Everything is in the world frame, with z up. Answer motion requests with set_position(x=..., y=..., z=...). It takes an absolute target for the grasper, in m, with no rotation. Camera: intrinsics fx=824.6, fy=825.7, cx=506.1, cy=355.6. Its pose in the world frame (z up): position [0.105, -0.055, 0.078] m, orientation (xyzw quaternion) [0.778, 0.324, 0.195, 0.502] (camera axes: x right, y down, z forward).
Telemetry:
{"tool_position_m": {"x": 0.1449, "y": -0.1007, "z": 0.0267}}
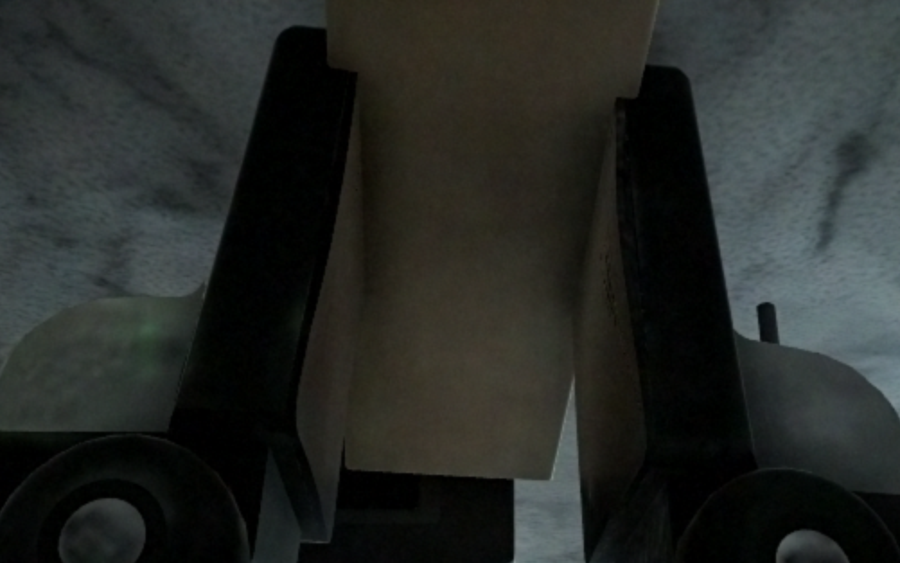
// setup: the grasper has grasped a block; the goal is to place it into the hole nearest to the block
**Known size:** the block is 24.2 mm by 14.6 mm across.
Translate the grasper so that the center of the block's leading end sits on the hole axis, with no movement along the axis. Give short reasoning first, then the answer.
Now at {"x": 0.1449, "y": -0.1007, "z": 0.0267}
Move by {"x": -0.0128, "y": -0.0129, "z": -0.0009}
x: 0.1449 - 0.0128 = 0.1321
y: -0.1007 - 0.0129 = -0.1136
z: 0.0267 - 0.0009 = 0.0258
Final answer: set_position(x=0.1321, y=-0.1136, z=0.0258)
